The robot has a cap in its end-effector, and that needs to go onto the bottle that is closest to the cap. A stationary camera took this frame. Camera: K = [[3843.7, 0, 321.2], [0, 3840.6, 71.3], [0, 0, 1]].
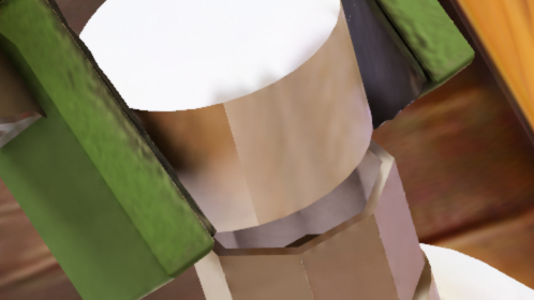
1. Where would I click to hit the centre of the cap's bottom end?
[241, 150]
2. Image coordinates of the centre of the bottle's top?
[286, 186]
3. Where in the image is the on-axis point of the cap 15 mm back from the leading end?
[213, 51]
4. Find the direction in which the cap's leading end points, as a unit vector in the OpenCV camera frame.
[0.22, 0.81, 0.55]
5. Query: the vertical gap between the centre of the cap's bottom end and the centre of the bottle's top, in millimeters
6
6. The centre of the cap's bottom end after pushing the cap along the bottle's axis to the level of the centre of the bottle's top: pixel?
[254, 188]
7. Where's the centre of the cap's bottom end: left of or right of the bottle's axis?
Left
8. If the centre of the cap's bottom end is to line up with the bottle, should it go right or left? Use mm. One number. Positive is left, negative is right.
-4
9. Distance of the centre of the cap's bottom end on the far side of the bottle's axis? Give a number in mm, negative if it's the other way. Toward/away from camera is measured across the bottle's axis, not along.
2
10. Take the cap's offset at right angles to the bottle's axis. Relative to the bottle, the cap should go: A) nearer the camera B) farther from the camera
A
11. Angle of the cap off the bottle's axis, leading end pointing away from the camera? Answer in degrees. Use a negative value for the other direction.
-1.4
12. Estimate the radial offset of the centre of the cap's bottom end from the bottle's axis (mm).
4
